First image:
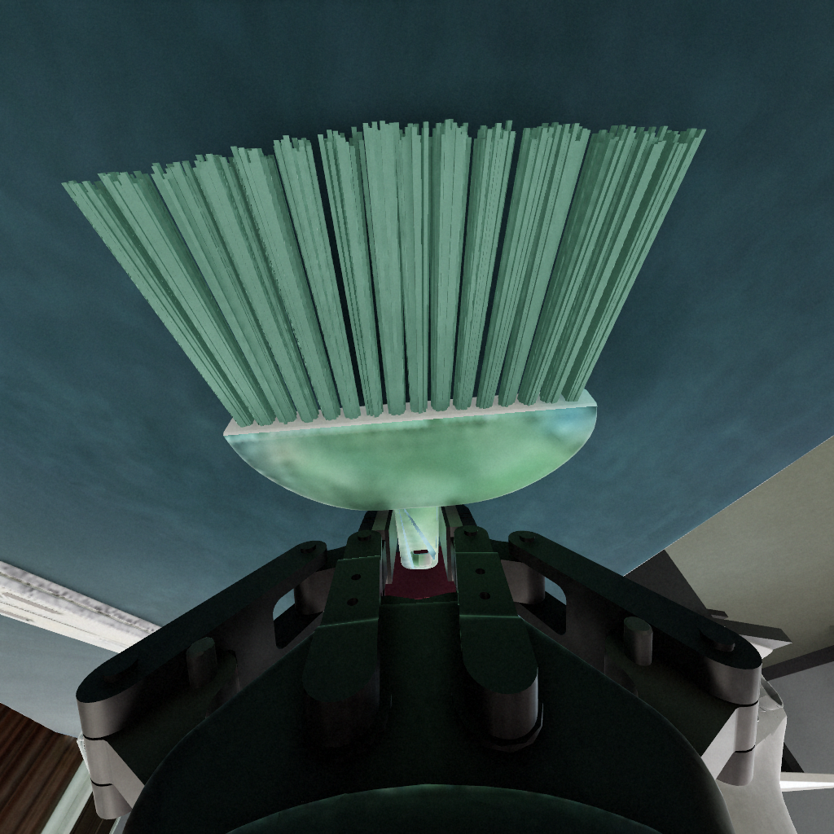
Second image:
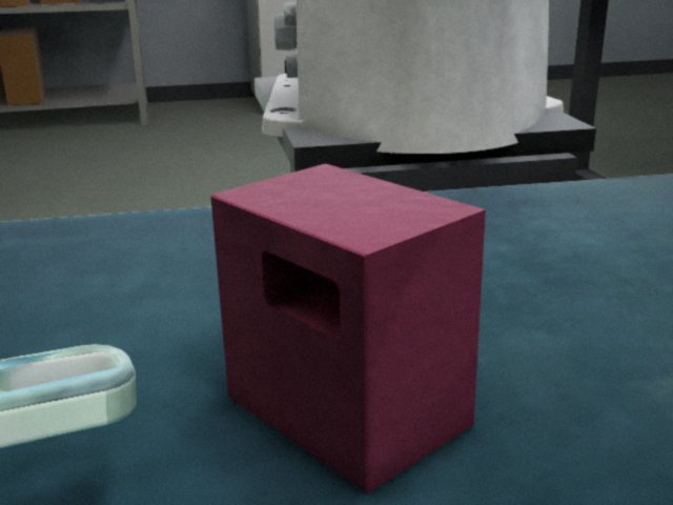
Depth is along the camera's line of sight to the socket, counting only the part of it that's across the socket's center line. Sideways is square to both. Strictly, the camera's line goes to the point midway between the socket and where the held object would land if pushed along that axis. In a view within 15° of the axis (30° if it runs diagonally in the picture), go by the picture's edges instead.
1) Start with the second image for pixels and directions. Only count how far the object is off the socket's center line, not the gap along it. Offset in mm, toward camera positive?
-17.5 mm
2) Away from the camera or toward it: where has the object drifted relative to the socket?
Away from it
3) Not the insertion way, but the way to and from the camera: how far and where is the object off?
17.5 mm too far from the camera
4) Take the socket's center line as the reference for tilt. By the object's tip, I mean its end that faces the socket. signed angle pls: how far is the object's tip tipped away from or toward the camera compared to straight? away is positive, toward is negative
-6°
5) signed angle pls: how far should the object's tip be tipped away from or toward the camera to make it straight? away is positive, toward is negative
+6°
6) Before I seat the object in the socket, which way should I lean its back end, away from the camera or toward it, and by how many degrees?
Toward the camera, by 6 degrees.
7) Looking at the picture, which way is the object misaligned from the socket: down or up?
Down
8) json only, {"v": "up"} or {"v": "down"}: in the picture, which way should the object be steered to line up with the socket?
{"v": "up"}
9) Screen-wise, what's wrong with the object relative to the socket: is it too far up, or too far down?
It's too far down on the screen.
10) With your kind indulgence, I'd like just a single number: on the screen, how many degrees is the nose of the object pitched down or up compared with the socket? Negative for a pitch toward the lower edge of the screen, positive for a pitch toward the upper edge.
-11°
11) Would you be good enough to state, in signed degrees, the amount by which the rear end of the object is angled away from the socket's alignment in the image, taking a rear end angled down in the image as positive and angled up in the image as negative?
-11°
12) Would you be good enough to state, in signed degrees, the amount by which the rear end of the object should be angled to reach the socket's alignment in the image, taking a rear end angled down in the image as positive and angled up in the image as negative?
+11°
